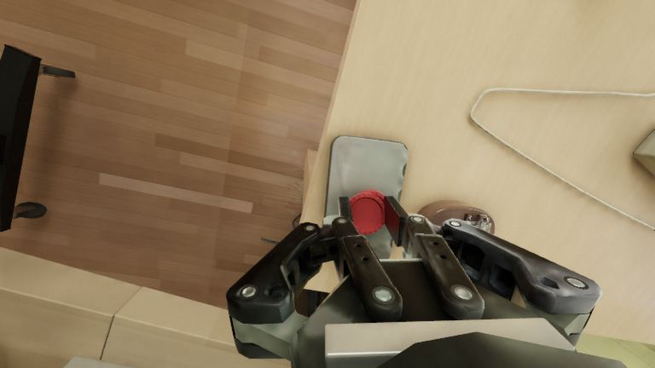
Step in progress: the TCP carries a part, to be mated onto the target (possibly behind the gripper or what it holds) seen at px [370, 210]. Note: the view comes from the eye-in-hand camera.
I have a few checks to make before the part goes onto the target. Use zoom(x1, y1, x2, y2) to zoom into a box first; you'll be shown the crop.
zoom(320, 160, 420, 260)
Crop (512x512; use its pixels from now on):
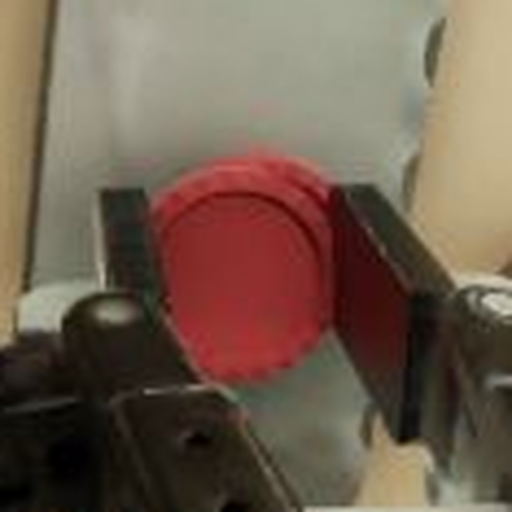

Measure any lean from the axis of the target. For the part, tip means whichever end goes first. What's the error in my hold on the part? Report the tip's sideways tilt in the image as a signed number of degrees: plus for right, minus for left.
5°

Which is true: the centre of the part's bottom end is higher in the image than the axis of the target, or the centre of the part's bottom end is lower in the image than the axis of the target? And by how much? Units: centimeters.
0.0 cm

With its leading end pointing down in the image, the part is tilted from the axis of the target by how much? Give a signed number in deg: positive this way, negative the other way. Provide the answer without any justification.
12

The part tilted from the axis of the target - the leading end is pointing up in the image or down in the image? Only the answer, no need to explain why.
down

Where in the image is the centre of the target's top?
(262, 257)

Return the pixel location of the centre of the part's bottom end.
(229, 269)

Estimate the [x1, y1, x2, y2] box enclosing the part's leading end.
[126, 167, 333, 371]

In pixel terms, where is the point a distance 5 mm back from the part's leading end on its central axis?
(235, 276)

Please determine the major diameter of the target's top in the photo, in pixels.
202

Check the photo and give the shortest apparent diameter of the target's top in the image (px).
181

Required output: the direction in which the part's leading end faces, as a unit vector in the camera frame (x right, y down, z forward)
[0.00, -0.05, 1.00]

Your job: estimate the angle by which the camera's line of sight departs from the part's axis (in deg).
14

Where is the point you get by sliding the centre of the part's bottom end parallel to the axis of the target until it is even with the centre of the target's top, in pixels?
(221, 256)
